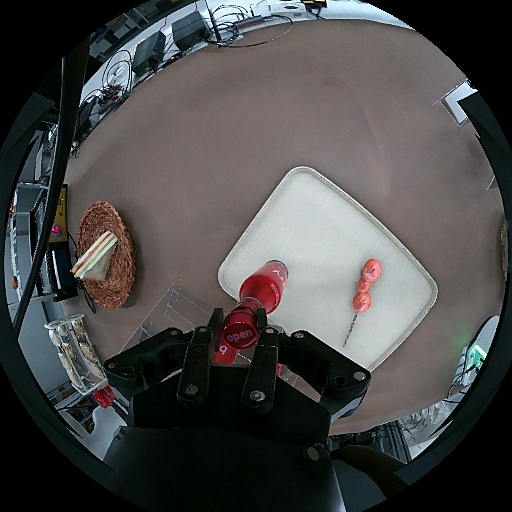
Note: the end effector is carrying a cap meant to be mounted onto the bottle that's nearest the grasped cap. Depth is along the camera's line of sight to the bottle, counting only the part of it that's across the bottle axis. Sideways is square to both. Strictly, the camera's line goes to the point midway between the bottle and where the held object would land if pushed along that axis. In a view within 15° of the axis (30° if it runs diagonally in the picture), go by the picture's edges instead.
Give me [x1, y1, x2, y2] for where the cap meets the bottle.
[190, 280, 290, 380]
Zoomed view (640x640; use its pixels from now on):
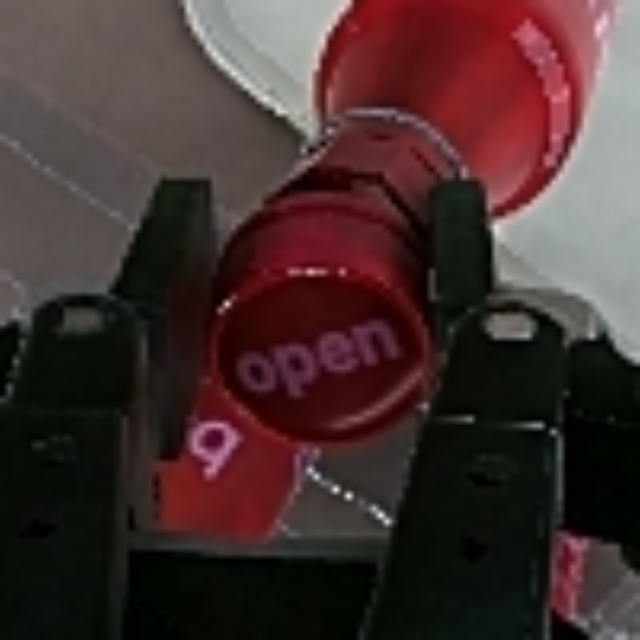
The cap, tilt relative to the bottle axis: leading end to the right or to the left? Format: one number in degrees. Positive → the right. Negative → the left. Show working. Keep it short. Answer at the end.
Leading end at [326, 291]
10 mm back along its center line: [322, 330]
If it were straight, that would be at [301, 326]
The difference has a component of 19.4 px to the right
At about 8.08 px/mm, that's 19.4 / 8.08 = 2.4 mm
Its tail end leans asin(2.4 / 10) = 14° that way, so its leading end points to the left
Answer: -14
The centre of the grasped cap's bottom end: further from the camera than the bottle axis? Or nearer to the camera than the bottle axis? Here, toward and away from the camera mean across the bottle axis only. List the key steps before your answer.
Leading end at [326, 291], bottle at [342, 245]
Gap along the axis ≈ 4.3 mm
Pushed straight on, it lands at [336, 277]
Its miss has a component of 29.9 px further from the camera
Scale that way ≈ 6.32 px/mm
Offset = 29.9 / 6.32 = 4.7 mm
Answer: further
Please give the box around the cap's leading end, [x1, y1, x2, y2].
[215, 192, 437, 381]
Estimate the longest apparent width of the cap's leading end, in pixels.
223 px
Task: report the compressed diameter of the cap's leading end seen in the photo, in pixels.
189 px
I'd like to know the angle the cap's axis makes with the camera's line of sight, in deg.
30°
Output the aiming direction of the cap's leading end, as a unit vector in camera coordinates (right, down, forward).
[-0.02, -0.16, 0.99]
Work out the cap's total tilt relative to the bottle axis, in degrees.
15°
